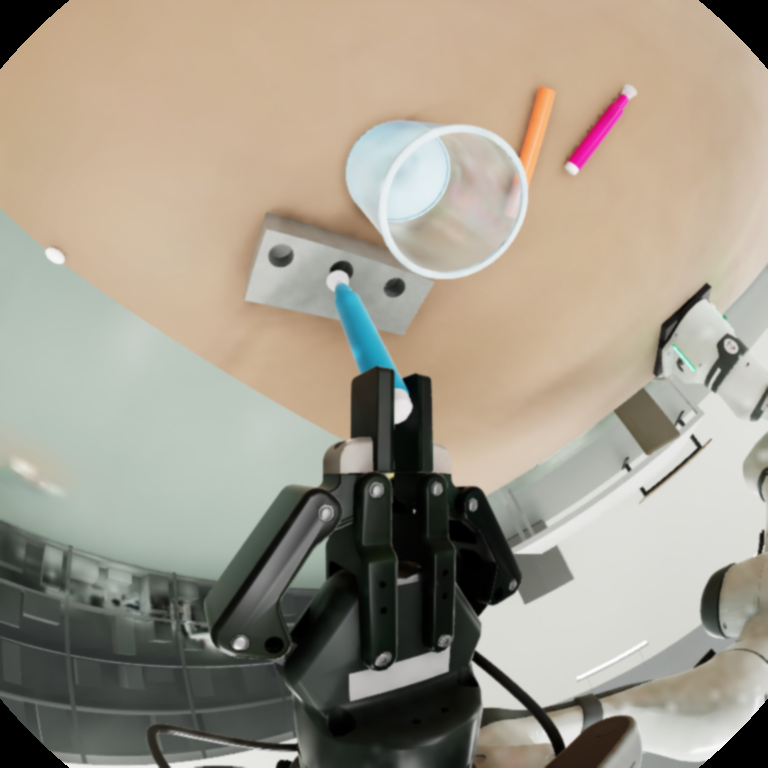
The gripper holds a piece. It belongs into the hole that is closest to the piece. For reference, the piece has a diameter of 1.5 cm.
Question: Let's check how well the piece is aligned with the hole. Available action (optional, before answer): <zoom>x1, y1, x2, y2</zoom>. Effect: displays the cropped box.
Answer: <zoom>280, 210, 380, 310</zoom>
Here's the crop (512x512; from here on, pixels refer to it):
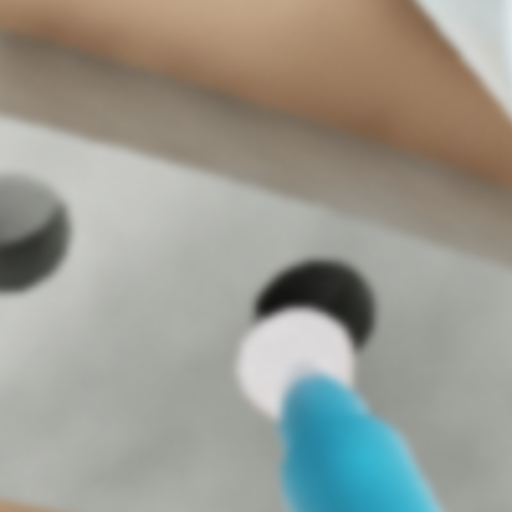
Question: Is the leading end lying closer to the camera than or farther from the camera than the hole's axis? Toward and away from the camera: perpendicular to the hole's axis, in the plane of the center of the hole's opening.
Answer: closer
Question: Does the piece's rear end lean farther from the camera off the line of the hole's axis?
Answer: no
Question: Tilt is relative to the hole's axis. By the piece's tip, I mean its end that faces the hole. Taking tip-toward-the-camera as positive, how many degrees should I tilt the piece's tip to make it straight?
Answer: 5 degrees
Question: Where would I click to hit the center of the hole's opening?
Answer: x=314, y=316
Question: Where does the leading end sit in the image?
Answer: x=293, y=357
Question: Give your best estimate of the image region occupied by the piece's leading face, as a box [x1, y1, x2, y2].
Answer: [240, 307, 346, 405]
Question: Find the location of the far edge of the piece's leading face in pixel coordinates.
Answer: x=312, y=401
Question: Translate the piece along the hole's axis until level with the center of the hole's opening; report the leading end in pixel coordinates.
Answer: x=275, y=314
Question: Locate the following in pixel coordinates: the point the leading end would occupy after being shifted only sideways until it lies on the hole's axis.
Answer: x=333, y=359
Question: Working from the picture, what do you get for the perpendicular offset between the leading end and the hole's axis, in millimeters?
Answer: 5.5 mm
